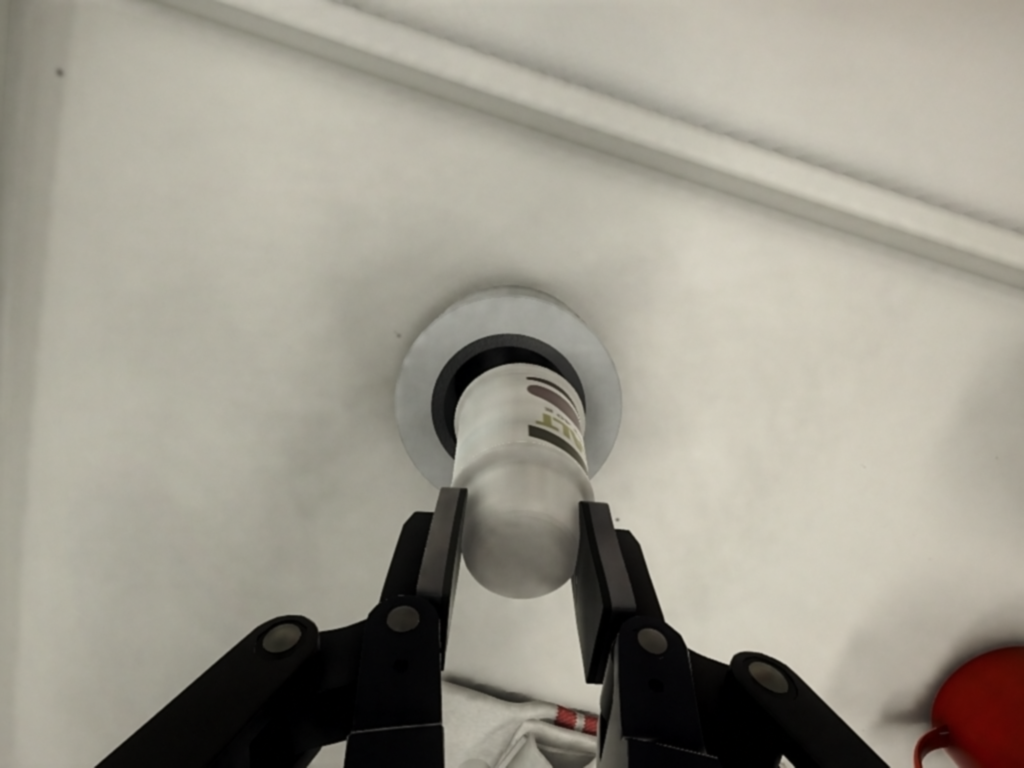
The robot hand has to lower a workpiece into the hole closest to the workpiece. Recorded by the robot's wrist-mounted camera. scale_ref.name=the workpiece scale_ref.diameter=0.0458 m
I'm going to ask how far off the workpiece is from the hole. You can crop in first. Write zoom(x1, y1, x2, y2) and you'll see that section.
zoom(270, 230, 640, 600)
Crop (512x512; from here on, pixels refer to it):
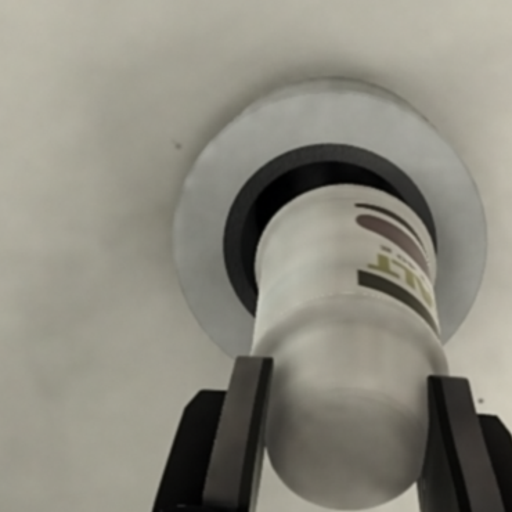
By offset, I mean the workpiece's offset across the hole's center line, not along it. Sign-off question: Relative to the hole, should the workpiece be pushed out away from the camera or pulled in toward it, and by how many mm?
In toward the camera, 2.4 mm
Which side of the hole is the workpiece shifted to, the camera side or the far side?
The far side, 2.4 mm.
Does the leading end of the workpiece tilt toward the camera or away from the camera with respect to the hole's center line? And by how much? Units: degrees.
toward, 10 degrees
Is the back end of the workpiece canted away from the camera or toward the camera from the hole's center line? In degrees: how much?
away, 10 degrees
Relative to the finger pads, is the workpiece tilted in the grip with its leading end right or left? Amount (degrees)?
0 degrees
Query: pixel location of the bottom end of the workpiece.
[345, 266]
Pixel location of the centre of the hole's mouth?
[329, 249]
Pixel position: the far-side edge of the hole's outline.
[330, 332]
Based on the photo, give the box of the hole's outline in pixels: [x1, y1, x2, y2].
[240, 161, 419, 331]
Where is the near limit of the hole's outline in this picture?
[329, 160]
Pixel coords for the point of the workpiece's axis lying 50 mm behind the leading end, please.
[347, 388]
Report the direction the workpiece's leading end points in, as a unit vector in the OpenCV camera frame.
[0.00, -0.41, 0.91]
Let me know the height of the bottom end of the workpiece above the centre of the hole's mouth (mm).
7.4 mm
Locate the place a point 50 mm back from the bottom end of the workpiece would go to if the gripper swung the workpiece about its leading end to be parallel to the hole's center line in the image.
[348, 349]
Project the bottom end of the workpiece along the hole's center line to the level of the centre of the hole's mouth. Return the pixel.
[345, 257]
